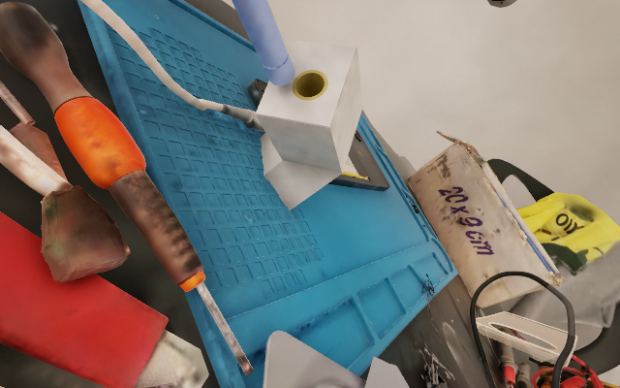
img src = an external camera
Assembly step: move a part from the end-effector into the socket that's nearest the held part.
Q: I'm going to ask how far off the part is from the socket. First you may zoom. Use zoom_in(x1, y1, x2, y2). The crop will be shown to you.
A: zoom_in(240, 0, 360, 120)
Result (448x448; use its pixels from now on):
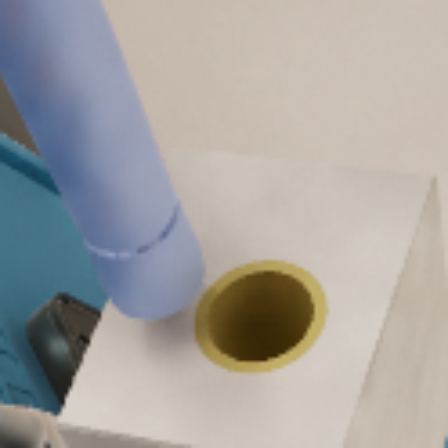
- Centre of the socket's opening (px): (260, 316)
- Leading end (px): (159, 285)
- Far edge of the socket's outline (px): (244, 275)
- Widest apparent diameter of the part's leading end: 102 px
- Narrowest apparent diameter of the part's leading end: 78 px
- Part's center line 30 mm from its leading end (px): (59, 55)
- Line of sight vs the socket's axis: 40°
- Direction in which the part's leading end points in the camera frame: [0.22, 0.35, 0.91]
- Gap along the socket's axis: 4.4 mm
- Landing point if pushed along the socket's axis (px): (170, 311)
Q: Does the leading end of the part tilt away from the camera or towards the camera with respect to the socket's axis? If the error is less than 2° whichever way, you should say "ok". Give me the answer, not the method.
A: ok
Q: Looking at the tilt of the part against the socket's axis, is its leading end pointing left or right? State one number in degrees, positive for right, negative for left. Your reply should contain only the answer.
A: +1
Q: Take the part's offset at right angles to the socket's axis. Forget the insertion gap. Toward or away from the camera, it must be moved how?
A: Toward the camera
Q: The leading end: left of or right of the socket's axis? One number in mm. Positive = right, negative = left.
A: -9.0
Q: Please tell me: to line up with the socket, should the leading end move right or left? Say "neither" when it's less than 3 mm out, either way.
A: Right
